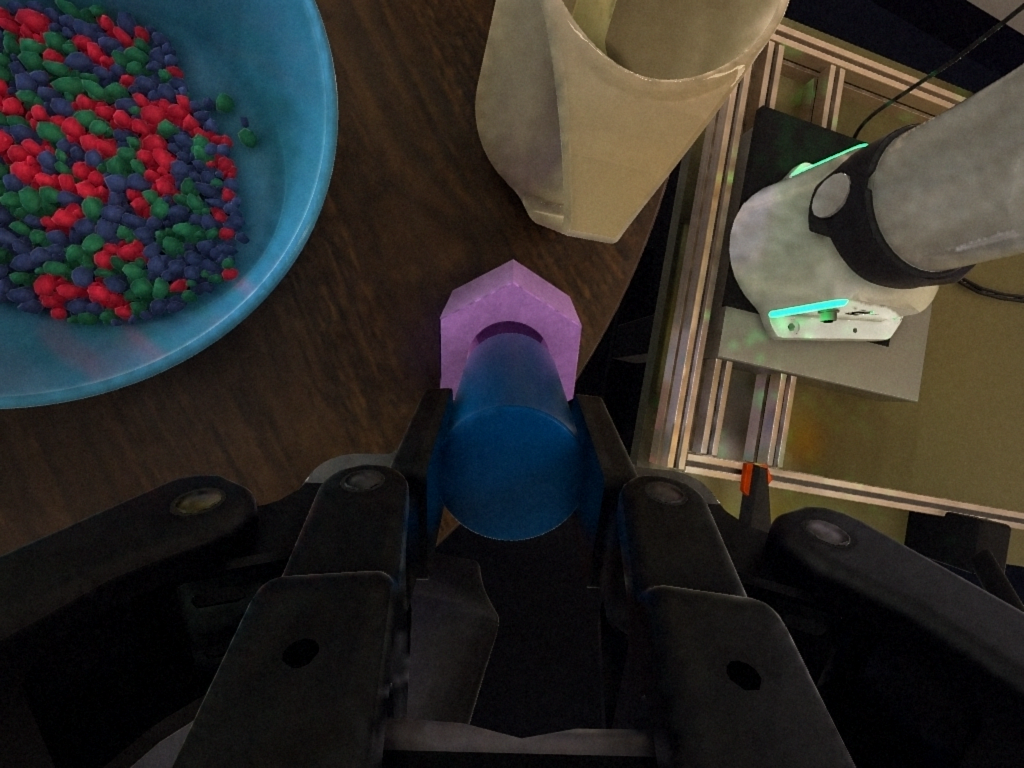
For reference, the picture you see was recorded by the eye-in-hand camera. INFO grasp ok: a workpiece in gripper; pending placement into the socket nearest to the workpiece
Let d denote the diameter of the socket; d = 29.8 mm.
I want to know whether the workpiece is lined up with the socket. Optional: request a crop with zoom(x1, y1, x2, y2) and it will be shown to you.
zoom(340, 230, 730, 620)
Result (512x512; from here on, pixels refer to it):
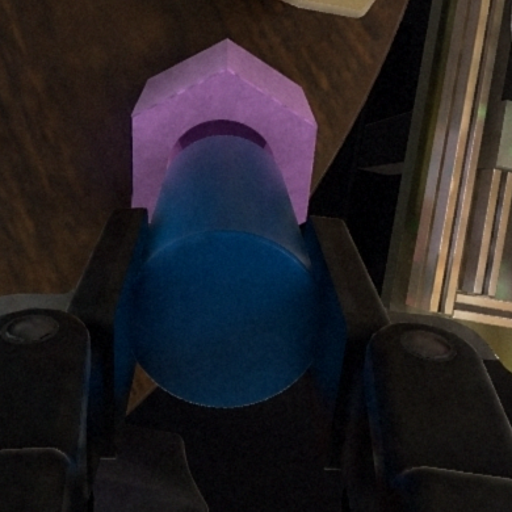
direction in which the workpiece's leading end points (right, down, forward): [-0.01, -0.33, 0.94]

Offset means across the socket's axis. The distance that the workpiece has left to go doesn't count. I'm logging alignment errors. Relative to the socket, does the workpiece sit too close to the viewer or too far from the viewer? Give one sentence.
It sits too close to the viewer.

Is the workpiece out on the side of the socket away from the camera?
No
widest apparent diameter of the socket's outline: 109 px
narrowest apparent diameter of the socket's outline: 100 px
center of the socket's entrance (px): (221, 171)
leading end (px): (223, 194)

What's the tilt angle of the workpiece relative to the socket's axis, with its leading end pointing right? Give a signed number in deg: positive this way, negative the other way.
0

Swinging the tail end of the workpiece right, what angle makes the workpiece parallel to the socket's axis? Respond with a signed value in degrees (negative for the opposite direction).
0
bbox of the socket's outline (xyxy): [167, 119, 276, 220]

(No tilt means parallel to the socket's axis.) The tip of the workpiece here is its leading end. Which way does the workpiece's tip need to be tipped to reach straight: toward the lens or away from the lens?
Toward the lens, by 6°.

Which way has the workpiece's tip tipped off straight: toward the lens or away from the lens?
Away from the lens, by 6°.
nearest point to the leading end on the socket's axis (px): (220, 209)
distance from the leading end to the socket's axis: 3.9 mm
